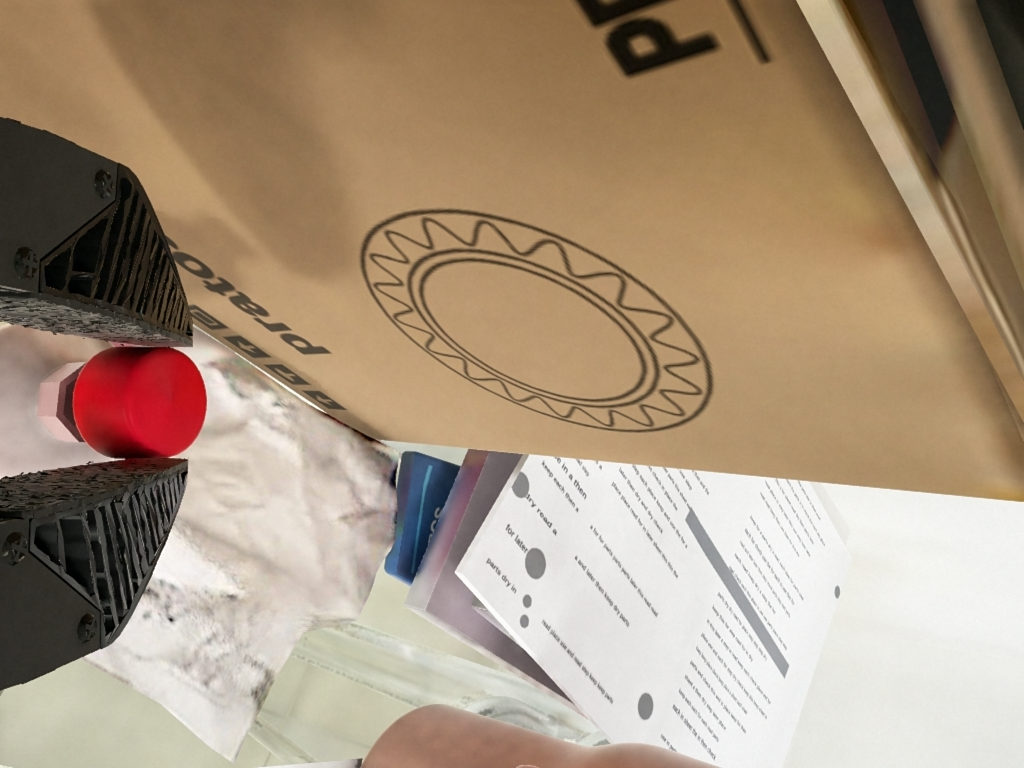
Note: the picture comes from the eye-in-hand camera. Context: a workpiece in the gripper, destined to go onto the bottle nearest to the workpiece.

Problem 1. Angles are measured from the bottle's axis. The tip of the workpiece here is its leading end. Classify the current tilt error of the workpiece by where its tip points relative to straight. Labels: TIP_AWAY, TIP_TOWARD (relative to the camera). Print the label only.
TIP_TOWARD
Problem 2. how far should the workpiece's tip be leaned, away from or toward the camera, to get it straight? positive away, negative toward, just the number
+22°
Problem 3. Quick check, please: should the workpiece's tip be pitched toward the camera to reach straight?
No
